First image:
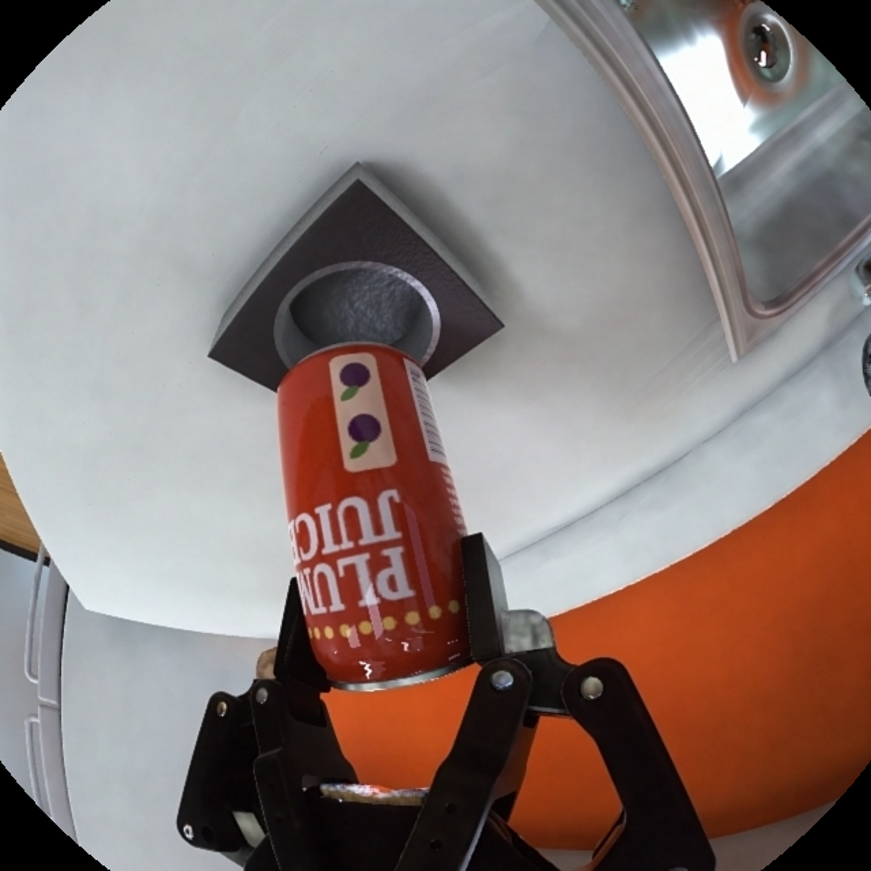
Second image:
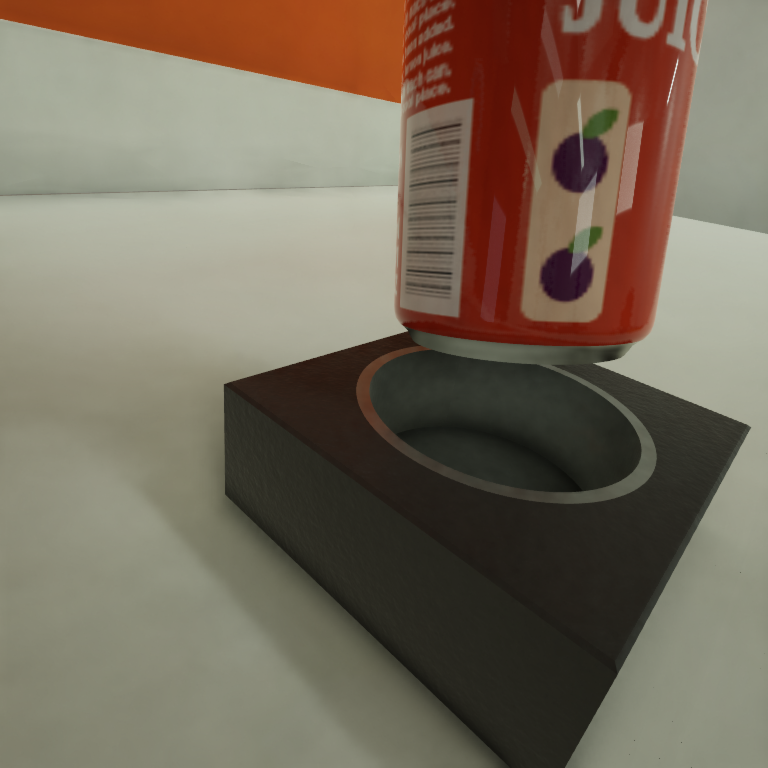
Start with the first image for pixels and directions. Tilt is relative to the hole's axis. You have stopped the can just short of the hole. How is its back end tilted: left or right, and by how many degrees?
Right, 6°
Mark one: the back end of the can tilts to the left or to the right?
right
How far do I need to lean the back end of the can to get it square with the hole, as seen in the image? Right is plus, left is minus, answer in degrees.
-6°
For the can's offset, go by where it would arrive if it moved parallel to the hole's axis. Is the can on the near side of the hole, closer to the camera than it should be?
No
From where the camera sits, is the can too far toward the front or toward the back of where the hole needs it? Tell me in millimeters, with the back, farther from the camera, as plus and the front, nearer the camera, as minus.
+14.0 mm
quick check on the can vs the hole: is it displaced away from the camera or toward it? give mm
away from the camera, 14.0 mm
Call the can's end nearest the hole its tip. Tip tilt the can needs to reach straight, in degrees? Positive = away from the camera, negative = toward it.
+13°
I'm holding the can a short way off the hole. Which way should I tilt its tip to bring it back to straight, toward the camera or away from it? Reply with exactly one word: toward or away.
away
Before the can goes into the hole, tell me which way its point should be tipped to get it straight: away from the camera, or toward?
Away
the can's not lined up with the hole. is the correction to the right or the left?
to the right
